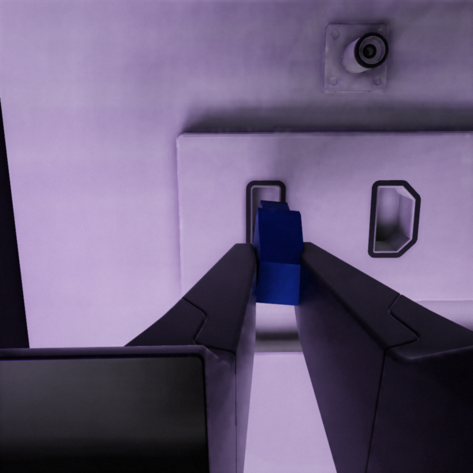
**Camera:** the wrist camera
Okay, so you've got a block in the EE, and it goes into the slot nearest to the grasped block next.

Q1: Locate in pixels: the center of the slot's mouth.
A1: (265, 221)
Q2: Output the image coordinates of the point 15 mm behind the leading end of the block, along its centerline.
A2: (274, 261)
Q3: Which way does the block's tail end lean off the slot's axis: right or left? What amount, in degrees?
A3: 0.3° right
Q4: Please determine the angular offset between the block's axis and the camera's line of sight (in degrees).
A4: 23.9
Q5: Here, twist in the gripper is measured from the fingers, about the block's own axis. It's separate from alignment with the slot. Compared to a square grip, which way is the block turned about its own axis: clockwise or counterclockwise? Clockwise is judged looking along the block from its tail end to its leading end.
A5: clockwise
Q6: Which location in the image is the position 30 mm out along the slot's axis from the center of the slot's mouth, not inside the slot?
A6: (275, 248)
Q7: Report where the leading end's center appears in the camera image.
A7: (269, 235)
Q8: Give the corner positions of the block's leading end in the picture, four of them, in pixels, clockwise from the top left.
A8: (260, 200), (287, 202), (277, 267), (252, 265)
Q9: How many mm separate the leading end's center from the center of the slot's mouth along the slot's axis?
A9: Unclear when looking along the axis: probably 3 to 18 mm. A side view would settle it.
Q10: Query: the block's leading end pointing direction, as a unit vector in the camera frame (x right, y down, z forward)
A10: [-0.02, -0.40, 0.92]
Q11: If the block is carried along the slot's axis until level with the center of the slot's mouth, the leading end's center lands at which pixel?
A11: (264, 222)
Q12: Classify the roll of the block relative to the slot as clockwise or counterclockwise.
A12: clockwise
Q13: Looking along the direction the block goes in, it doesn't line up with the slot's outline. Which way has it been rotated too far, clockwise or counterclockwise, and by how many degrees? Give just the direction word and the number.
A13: clockwise 5.8
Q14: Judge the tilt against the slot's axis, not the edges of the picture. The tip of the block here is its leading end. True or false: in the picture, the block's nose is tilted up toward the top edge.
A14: True
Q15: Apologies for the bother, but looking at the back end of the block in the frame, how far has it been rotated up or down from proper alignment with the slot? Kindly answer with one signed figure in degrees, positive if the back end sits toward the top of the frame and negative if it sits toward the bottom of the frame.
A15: -9.7°
